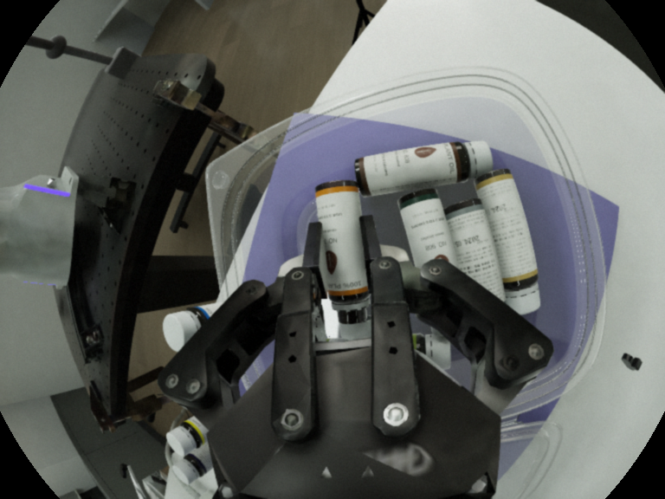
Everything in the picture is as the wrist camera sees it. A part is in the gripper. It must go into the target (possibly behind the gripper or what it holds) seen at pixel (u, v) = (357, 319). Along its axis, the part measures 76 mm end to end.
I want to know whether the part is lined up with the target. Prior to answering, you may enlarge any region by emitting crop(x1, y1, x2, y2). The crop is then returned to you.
crop(290, 220, 430, 360)
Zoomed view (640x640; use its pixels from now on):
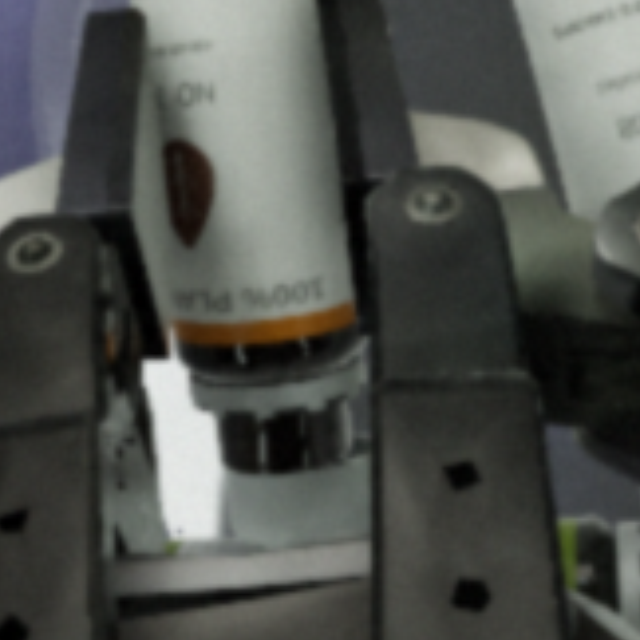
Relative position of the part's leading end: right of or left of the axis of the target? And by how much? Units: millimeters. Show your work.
Leading end at (285, 454), target at (306, 451)
Gap along the axis ≈ 1.3 mm
Pushed straight in, it lands at (286, 463)
Its miss has a component of 20.6 px left
Scale that way ≈ 7.91 px/mm
Offset = 20.6 / 7.91 = 2.6 mm
Answer: 2.6 mm left
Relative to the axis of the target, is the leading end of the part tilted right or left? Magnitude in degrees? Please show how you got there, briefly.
Leading end at (285, 454)
50 mm back along its center line: (236, 50)
If it were straight, that would be at (240, 53)
The difference has a component of 3.4 px left
At about 8.24 px/mm, that's 3.4 / 8.24 = 0.4 mm
Its back end leans asin(0.4 / 50) = 0° that way
Answer: 0°
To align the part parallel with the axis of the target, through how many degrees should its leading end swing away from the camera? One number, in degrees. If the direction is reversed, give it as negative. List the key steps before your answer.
If it were straight, the part would be seen about 78° from end-on
It's seen about 72° from end-on
Its back end leans 78 - 72 = 6° toward the camera, so its leading end points away from the camera
Answer: -6
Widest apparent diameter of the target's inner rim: 138 px
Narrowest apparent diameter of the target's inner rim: 30 px
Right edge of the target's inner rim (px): (375, 443)
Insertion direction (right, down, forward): [0.11, 0.99, -0.06]
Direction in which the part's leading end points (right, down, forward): [0.13, 0.99, 0.03]
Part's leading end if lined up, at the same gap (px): (305, 442)
